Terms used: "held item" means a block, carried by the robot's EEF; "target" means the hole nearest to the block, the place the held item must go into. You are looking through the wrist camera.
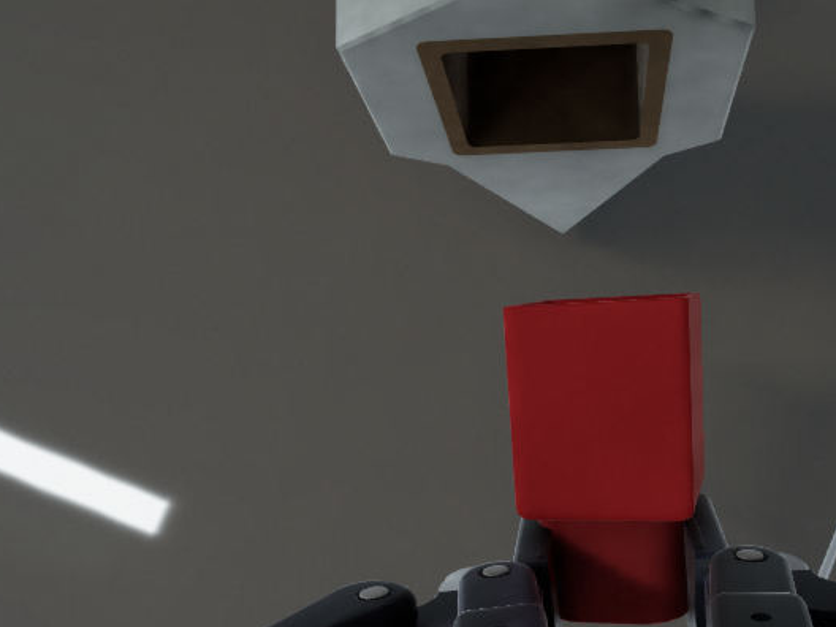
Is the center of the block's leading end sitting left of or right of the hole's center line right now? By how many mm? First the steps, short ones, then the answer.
Leading end at x=607, y=298, hole at x=549, y=100
Gap along the axis ≈ 39.1 mm
Pushed straight in, it lands at x=601, y=96
Its miss has a component of 51.7 px right
Scale that way ≈ 5.31 px/mm
Offset = 51.7 / 5.31 = 9.7 mm
Final answer: right, 9.7 mm
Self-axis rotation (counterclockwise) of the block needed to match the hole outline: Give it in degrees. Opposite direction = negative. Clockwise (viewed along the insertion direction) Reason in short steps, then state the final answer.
Across its leading end, its midline runs from x=524, y=303 to x=695, y=294
Matched to the hole, that would run from x=521, y=303 to x=694, y=293
So it's rolled about 11° counterclockwise
Final answer: -11
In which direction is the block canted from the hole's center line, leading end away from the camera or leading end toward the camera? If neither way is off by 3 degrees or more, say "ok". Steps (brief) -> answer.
If it were straight, the block would be seen about 74° from end-on
It's seen about 91° from end-on
Its back end leans 91 - 74 = 17° away from the camera, so its leading end points toward the camera
Final answer: toward
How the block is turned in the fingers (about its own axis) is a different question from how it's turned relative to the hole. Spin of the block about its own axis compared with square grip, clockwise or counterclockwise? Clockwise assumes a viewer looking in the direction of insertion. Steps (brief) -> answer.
Across its leading end, its midline runs from x=524, y=303 to x=695, y=294
Square in the fingers, that would run from x=521, y=303 to x=694, y=293
So it's rolled about 10° counterclockwise
Final answer: counterclockwise
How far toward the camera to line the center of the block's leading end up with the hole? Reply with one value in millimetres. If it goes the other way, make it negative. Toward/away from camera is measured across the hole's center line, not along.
-0.8
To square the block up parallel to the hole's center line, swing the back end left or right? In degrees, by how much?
left, 1 degree
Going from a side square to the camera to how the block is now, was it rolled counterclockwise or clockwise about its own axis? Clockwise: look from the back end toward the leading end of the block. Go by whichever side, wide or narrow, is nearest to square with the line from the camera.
counterclockwise
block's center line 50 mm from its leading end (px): x=619, y=560
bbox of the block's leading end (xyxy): [500, 292, 700, 306]
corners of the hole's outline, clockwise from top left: x=439, y=53, x=650, y=42, x=639, y=139, x=468, y=147
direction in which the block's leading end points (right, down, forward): [-0.06, -0.98, -0.19]
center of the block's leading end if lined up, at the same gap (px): x=554, y=301
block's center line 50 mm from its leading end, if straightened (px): x=616, y=574
